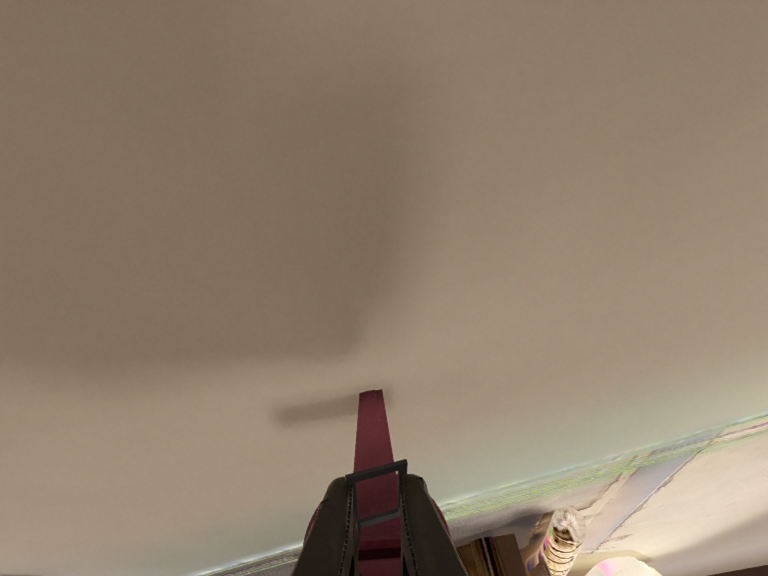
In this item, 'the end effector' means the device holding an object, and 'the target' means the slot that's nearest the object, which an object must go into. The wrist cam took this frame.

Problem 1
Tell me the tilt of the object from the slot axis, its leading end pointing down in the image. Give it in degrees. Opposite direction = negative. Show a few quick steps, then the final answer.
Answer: Leading end at (378, 520)
10 mm back along its center line: (377, 494)
If it were straight, that would be at (378, 508)
The difference has a component of 14.9 px up in the image
At about 4.84 px/mm, that's 14.9 / 4.84 = 3.1 mm
Its back end leans asin(3.1 / 10) = 18° that way, so its leading end points down in the image
Final answer: +18
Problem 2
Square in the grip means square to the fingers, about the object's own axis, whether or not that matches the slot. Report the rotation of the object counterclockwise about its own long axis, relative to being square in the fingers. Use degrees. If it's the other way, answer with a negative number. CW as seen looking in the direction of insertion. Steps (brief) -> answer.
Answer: Across its leading end, its midline runs from (349, 529) to (405, 512)
Square in the fingers, that would run from (349, 522) to (407, 519)
So it's rolled about 15° counterclockwise
Final answer: +15
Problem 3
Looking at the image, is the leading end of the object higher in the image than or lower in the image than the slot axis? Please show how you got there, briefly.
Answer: Leading end at (378, 520), slot at (377, 549)
Gap along the axis ≈ 22.2 mm
Pushed straight in, it lands at (378, 541)
Its miss has a component of 7.9 px up in the image
Scale that way ≈ 4.18 px/mm
Offset = 7.9 / 4.18 = 1.9 mm
Final answer: higher
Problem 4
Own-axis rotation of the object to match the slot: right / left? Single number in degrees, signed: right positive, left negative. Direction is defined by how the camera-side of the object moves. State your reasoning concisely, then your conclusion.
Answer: Across its leading end, its midline runs from (349, 529) to (405, 512)
Matched to the slot, that would run from (349, 522) to (406, 518)
So it's rolled about 13° right
Final answer: -13
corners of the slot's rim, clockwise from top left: (346, 542), (408, 538), (410, 557), (346, 561)
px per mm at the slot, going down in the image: 4.2
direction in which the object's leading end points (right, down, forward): [0.01, 0.88, 0.47]
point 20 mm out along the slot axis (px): (377, 532)
